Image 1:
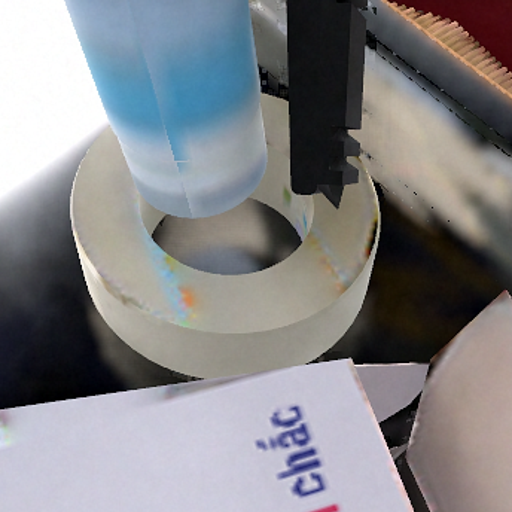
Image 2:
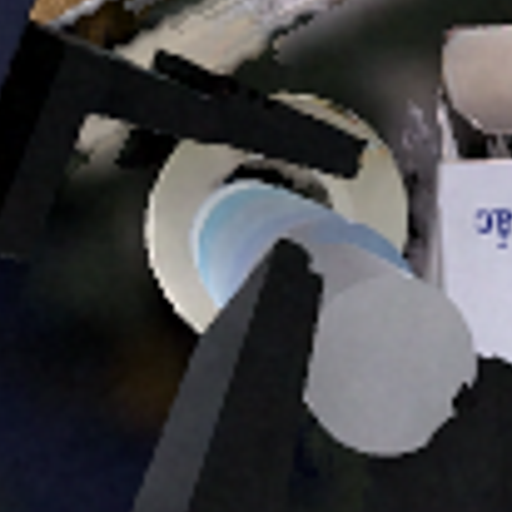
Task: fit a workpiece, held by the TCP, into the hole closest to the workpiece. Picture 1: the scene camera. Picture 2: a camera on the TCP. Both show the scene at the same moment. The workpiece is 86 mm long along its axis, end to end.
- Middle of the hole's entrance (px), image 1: (226,201)
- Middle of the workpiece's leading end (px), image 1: (199,161)
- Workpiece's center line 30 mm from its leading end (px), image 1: (164,21)
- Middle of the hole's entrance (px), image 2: (280,223)
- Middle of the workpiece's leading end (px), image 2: (248,240)
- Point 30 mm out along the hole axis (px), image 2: (313,222)
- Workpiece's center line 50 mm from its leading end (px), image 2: (306,292)
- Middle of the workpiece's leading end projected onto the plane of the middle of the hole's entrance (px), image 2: (246,239)
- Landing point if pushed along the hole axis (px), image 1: (200,172)
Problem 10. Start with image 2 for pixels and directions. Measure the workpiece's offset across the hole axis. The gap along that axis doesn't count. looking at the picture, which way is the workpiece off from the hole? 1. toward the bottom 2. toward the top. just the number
1
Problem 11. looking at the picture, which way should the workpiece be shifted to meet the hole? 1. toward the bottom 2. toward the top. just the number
2
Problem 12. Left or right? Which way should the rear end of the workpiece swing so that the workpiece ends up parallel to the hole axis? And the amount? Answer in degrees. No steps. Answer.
Left, 1°
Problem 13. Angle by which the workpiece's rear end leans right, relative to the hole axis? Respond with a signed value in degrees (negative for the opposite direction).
1
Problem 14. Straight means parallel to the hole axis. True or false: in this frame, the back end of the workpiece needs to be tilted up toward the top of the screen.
True
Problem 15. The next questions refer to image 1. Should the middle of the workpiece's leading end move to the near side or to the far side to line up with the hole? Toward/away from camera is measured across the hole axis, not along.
Near side
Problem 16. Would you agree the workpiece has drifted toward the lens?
No
